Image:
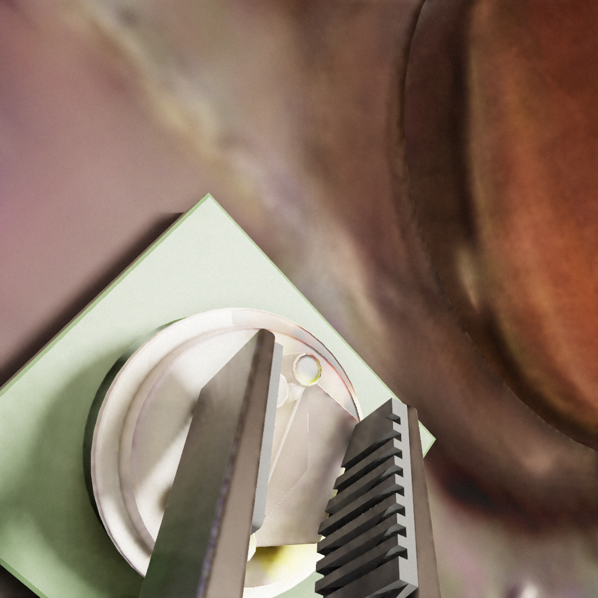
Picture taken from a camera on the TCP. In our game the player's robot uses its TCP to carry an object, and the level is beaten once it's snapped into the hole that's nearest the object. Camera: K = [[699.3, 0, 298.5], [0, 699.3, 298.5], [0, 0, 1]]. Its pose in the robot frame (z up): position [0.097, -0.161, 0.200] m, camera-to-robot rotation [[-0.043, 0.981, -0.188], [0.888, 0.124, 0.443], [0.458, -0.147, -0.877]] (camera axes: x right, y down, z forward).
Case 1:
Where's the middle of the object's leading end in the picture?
[236, 451]

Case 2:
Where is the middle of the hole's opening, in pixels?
[218, 445]

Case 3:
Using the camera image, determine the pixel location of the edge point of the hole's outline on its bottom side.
[200, 585]

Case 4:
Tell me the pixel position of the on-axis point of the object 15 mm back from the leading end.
[262, 454]

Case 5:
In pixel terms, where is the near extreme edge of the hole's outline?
[84, 430]

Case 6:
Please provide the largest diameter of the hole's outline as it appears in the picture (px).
272

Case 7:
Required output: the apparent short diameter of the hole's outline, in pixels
249

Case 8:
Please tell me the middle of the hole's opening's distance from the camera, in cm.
19.2 cm

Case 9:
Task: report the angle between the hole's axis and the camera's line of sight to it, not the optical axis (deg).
21

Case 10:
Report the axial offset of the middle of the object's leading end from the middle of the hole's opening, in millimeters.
22

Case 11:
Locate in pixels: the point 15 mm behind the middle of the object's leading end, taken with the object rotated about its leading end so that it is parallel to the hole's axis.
[262, 454]

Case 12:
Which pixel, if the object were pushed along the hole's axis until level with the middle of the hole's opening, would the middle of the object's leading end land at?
[203, 447]

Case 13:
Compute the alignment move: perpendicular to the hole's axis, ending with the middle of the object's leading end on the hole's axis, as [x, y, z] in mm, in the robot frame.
[-0.7, 4.1, 0.0]

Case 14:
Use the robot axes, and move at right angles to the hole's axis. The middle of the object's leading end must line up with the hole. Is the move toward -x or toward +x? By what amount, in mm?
1 mm -x

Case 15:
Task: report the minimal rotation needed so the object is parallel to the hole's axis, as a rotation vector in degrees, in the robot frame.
[0, 0, 0]

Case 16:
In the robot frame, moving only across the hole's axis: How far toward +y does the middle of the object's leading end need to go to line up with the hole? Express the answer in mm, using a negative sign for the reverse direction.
4

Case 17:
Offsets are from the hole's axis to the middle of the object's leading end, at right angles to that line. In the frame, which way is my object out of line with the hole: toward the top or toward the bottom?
bottom

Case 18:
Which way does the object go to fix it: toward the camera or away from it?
Away from the camera, 4 mm.
